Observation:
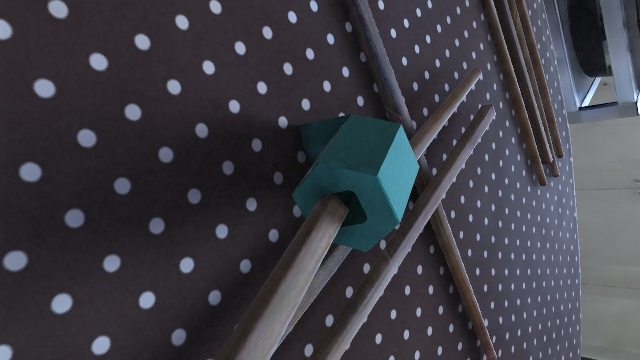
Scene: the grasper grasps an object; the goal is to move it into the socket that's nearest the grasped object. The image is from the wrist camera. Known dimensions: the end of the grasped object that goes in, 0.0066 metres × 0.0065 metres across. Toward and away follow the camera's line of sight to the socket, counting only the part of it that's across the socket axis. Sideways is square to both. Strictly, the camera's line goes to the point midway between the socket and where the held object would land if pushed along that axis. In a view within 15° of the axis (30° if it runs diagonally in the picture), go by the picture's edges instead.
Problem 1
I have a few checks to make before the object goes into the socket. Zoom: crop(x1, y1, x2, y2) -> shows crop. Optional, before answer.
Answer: crop(250, 120, 410, 280)
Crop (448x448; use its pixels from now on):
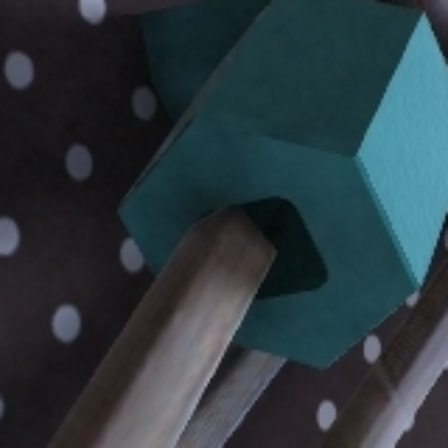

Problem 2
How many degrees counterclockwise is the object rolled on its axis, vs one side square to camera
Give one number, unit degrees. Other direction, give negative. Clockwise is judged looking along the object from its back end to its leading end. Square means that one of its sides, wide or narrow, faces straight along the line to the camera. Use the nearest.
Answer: -23

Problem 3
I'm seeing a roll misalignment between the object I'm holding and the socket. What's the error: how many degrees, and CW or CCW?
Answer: 16° CCW

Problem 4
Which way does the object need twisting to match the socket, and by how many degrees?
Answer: Clockwise, 16°

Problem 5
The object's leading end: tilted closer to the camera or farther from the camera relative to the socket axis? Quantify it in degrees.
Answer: 4° farther

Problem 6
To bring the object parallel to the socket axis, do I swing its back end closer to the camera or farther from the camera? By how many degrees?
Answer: 4° farther
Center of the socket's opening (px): (262, 250)
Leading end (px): (232, 240)
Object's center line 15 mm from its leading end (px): (172, 342)
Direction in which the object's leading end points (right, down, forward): [0.33, -0.48, 0.81]
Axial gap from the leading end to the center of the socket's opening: 0.3 mm
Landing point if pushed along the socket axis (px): (233, 238)
